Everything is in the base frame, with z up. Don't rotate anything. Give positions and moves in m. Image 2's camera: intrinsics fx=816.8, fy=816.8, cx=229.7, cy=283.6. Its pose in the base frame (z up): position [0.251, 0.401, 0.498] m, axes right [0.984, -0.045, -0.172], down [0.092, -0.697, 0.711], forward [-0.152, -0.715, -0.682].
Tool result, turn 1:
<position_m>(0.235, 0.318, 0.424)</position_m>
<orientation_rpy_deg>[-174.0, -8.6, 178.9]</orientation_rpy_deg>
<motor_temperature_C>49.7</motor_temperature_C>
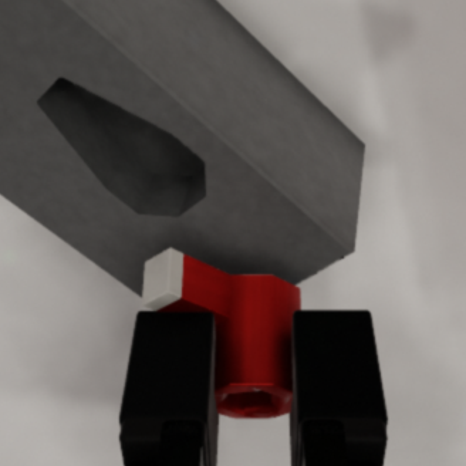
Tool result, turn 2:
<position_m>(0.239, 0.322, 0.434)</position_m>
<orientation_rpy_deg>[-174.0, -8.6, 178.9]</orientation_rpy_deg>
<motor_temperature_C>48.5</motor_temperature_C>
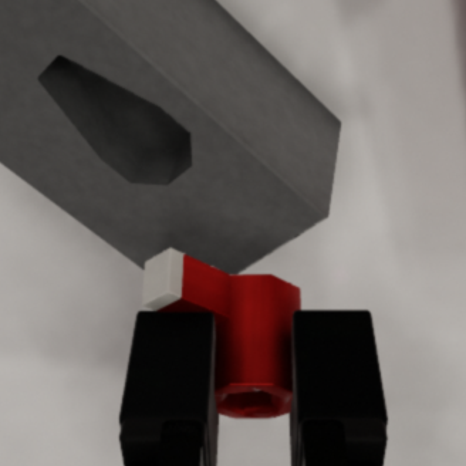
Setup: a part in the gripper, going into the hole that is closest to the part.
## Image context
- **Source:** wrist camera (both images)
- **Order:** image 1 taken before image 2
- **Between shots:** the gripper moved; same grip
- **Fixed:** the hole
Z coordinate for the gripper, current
0.434 m
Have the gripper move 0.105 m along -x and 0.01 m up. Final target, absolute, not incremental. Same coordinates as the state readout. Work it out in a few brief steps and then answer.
Now at (0.239, 0.322, 0.434)
Move by (-0.105, 0.000, 0.010)
x: 0.239 - 0.105 = 0.134
y: 0.322 + 0.000 = 0.322
z: 0.434 + 0.010 = 0.444
Final answer: (0.134, 0.322, 0.444)
